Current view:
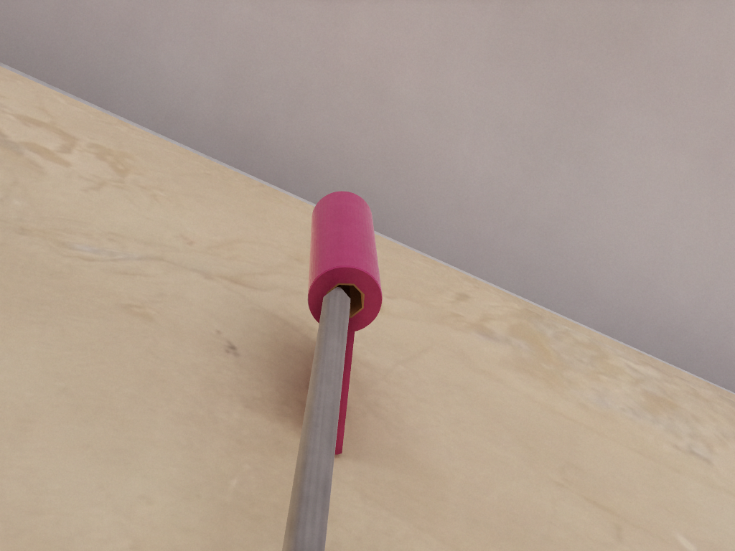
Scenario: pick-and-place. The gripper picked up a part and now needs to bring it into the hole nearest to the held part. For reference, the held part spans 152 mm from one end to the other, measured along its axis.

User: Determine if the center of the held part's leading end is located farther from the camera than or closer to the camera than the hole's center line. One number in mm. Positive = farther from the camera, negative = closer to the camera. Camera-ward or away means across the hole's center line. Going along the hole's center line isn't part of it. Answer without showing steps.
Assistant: -4.4
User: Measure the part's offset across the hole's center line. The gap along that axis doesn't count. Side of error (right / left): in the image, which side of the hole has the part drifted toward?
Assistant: Left
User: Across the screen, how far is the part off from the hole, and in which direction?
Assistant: 1.5 mm to the left
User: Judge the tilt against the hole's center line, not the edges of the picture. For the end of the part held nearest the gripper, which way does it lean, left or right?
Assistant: left
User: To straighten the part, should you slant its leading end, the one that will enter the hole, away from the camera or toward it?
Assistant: away
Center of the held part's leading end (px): (338, 289)
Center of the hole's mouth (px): (345, 300)
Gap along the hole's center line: 3.2 mm
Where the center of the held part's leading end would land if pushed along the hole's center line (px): (338, 283)
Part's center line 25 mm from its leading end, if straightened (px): (339, 344)
